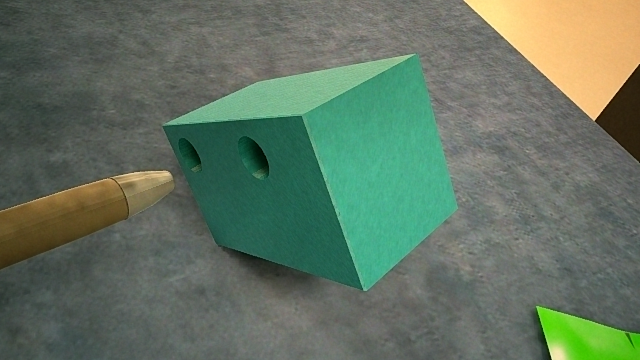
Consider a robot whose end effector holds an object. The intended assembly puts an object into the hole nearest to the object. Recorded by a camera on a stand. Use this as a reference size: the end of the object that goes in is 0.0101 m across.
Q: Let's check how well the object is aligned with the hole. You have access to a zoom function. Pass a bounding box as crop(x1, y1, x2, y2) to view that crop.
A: crop(0, 0, 360, 360)
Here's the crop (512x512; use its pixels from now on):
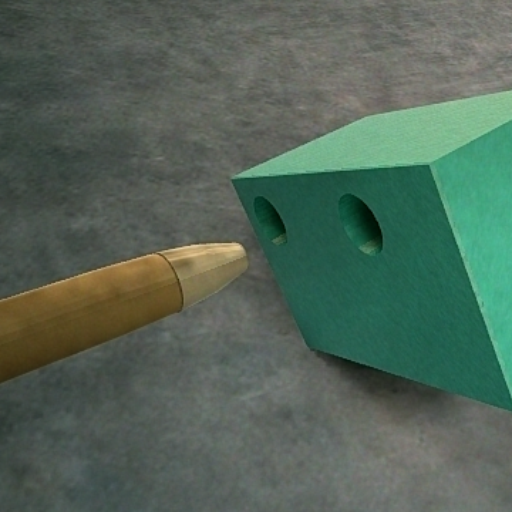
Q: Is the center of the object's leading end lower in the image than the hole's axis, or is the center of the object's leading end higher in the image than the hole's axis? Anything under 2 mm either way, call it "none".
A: higher
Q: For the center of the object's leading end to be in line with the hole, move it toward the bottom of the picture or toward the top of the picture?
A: down
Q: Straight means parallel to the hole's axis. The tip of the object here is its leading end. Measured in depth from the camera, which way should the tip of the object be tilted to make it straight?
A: Toward the camera
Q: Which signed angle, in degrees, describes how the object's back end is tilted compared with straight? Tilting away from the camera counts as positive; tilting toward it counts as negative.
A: -9°
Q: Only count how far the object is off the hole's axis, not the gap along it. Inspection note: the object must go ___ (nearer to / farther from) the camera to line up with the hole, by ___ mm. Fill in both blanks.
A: Farther from, 7 mm
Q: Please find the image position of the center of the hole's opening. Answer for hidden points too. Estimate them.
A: [360, 225]
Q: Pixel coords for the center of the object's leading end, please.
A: [242, 255]
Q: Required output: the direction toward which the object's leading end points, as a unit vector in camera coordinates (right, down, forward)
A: [0.65, -0.31, 0.69]
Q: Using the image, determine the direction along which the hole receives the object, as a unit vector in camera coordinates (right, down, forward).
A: [0.70, -0.46, 0.55]
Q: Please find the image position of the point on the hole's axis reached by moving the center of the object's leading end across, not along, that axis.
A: [245, 289]
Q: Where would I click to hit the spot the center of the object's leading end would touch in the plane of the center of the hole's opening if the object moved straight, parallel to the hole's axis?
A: [363, 192]
